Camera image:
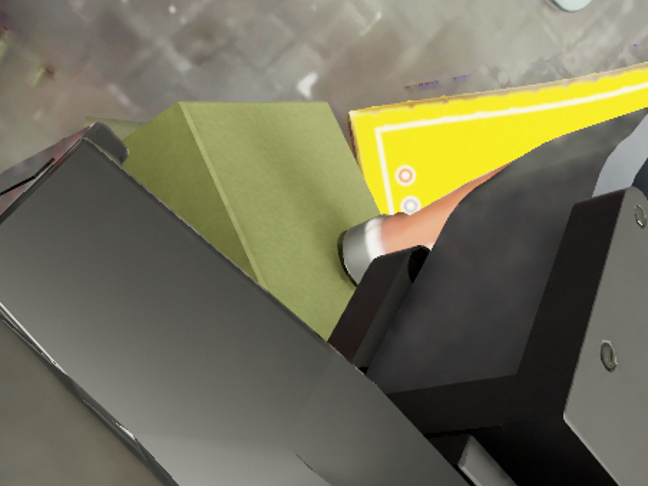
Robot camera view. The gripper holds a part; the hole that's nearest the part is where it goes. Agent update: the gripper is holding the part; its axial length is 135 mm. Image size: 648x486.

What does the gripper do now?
Swing the part's tail end 6 deg toward the top of the picture and 5 deg away from the viewer, pivoting on its leading end. Shift the part 3.3 mm away from the viewer. Then slide it straight in.

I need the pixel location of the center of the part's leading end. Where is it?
[355, 262]

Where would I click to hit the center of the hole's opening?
[360, 262]

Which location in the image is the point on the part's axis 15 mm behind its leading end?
[410, 240]

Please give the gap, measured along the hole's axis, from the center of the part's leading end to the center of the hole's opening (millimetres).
0.8

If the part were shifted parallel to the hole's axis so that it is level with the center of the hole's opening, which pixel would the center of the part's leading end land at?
[352, 264]

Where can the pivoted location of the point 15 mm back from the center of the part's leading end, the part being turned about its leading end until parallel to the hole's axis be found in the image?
[409, 233]
